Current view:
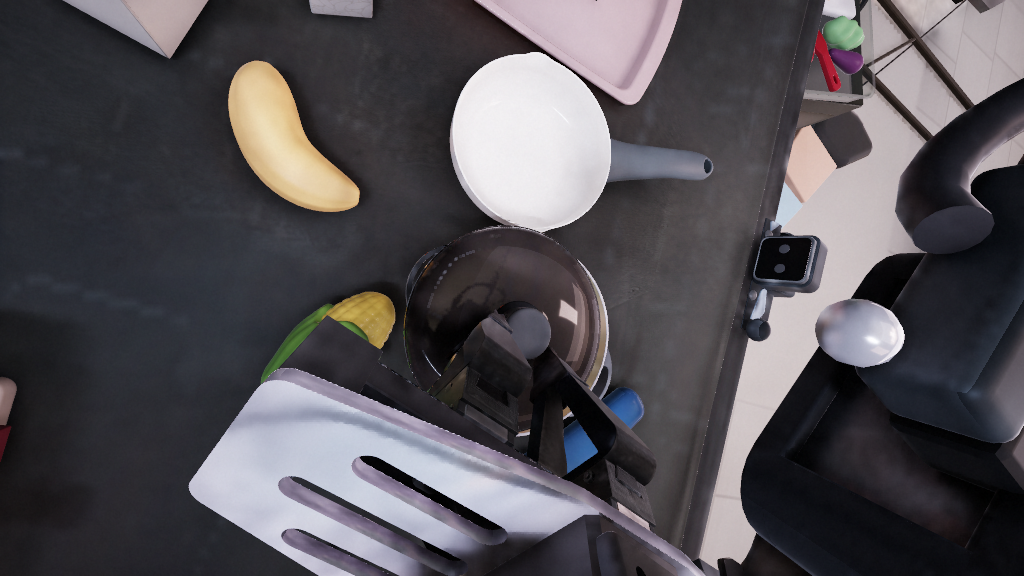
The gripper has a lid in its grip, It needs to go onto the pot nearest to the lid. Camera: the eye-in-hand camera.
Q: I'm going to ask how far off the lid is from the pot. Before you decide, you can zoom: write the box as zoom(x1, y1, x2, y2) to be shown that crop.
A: zoom(290, 120, 680, 510)
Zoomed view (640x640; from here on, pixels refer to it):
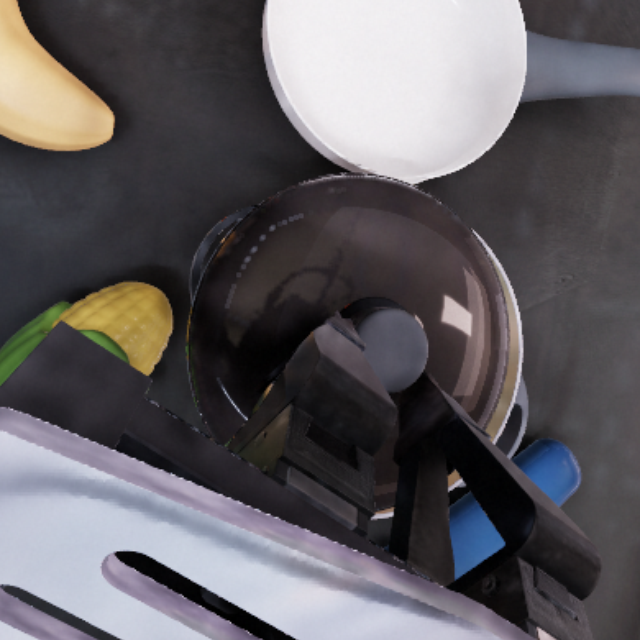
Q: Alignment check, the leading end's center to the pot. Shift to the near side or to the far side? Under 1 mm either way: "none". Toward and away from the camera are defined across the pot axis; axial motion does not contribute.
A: far side
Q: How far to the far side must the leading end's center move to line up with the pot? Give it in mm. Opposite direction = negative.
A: 13
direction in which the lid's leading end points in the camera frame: [-0.35, 0.02, 0.94]
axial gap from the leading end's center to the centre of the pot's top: 4 mm
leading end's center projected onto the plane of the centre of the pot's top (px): [354, 340]
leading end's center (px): [357, 341]
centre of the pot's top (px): [384, 355]
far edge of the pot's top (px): [516, 400]
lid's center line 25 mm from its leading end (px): [385, 347]
